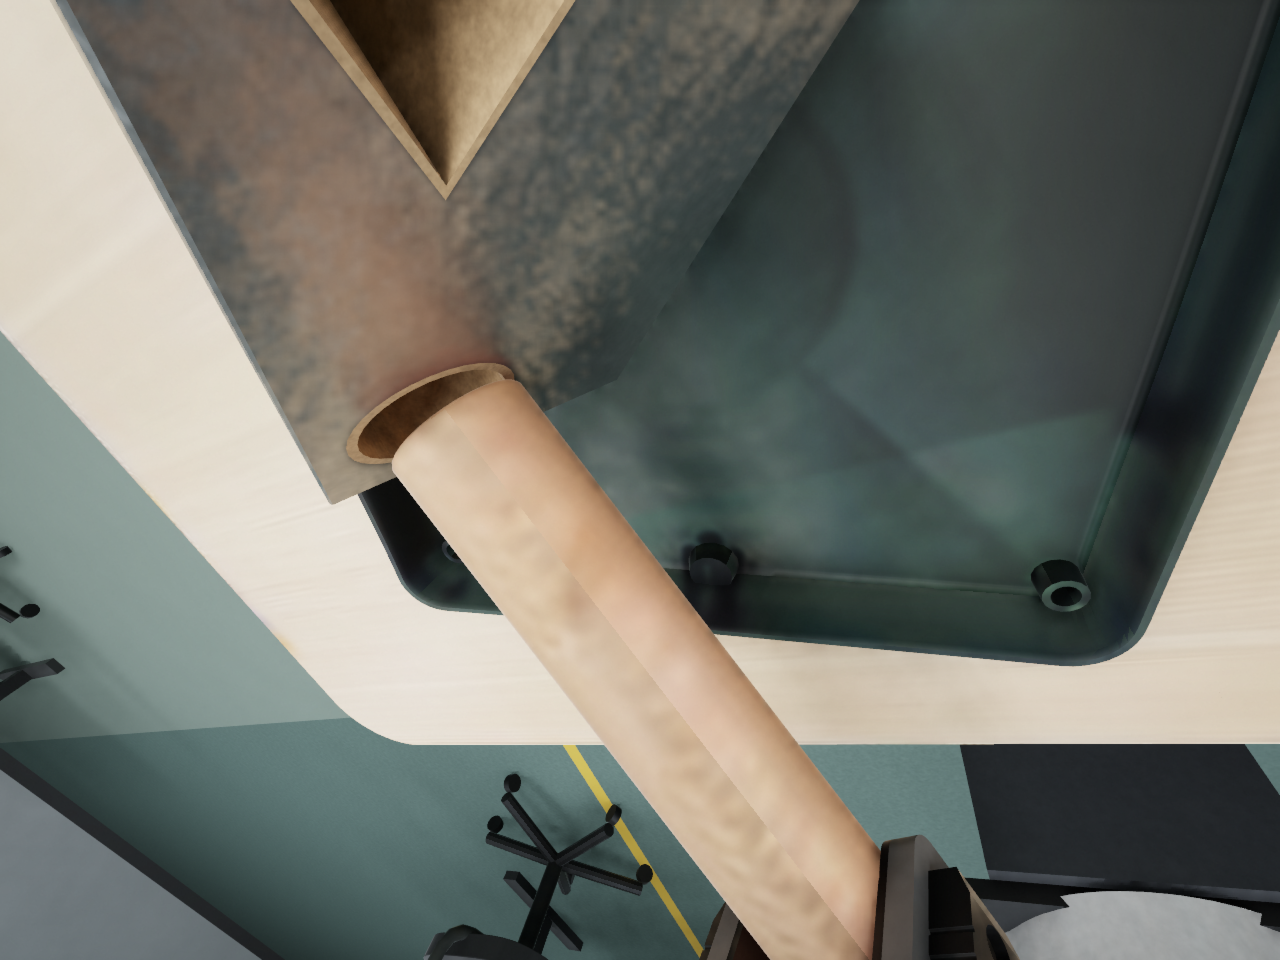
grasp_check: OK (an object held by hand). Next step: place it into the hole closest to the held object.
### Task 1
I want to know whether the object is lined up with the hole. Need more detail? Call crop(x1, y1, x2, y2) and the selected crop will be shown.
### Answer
crop(80, 180, 860, 960)
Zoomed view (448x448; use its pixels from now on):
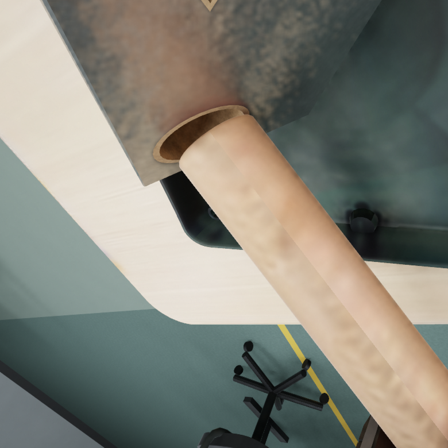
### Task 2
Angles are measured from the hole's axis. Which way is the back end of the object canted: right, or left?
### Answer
It's canted right.
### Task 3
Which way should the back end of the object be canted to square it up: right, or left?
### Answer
It should be canted left.
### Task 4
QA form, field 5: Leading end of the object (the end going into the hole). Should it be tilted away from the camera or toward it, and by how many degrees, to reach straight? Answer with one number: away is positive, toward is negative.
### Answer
5°
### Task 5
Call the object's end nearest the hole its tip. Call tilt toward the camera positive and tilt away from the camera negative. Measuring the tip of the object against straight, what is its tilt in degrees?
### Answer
+5°
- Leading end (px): (216, 140)
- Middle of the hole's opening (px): (204, 135)
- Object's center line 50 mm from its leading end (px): (309, 260)
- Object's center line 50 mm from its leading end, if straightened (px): (296, 273)
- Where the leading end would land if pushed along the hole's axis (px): (211, 131)
